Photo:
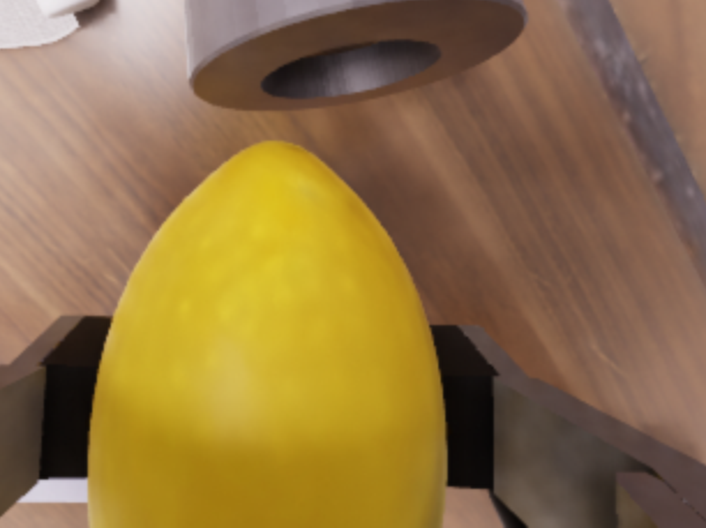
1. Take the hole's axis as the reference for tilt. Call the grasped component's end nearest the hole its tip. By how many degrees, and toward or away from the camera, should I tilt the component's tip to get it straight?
11.3 degrees, away from the camera.
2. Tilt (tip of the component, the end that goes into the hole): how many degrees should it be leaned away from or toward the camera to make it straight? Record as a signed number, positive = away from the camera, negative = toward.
11.3°
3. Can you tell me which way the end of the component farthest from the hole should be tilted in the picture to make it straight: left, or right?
Right
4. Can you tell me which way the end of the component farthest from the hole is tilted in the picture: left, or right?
Left
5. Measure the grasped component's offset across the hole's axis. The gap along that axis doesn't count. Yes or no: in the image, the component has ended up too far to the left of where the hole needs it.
Yes
